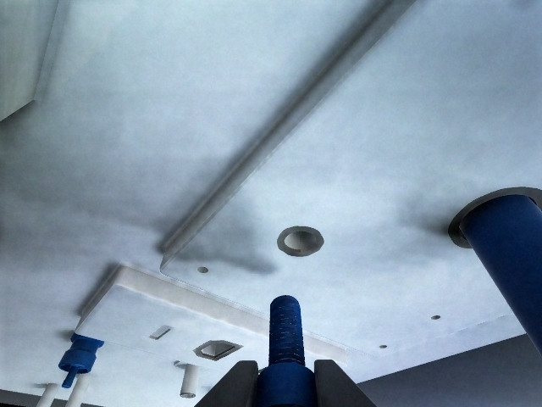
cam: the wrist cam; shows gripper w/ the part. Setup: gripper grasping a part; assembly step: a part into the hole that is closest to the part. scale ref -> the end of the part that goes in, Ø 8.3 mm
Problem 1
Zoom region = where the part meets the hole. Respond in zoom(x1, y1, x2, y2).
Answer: zoom(140, 147, 400, 407)
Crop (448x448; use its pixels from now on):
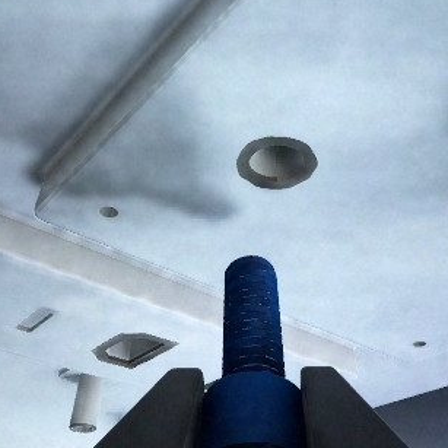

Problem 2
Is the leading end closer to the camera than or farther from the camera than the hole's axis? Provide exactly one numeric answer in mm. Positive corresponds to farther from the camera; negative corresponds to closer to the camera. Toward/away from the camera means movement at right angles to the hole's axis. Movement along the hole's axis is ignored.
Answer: 13

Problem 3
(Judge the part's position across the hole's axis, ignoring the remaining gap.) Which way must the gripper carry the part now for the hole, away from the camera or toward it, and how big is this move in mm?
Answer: Toward the camera, 13 mm.

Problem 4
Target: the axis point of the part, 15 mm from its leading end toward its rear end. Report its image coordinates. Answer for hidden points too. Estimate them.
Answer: x=252, y=362

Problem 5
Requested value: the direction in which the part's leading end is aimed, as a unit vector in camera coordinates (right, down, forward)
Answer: [0.03, -0.44, 0.90]

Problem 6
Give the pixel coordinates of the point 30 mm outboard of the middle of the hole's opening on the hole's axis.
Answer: x=294, y=369

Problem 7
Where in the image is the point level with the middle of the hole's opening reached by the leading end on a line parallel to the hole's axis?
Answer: x=248, y=212

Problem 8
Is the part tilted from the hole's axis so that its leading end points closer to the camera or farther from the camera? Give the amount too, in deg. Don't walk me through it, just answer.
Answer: 17° farther

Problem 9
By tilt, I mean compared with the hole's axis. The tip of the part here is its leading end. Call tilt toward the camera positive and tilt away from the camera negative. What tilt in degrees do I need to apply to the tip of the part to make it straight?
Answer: +17°

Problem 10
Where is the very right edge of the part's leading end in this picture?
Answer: x=277, y=274

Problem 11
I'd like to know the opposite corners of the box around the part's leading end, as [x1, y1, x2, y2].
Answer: [224, 255, 276, 294]

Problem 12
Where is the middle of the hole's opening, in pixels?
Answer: x=276, y=164

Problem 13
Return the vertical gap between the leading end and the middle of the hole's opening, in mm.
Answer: 12

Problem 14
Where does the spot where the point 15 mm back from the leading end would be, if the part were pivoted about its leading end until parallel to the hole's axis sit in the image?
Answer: x=253, y=378

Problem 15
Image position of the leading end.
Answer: x=250, y=275
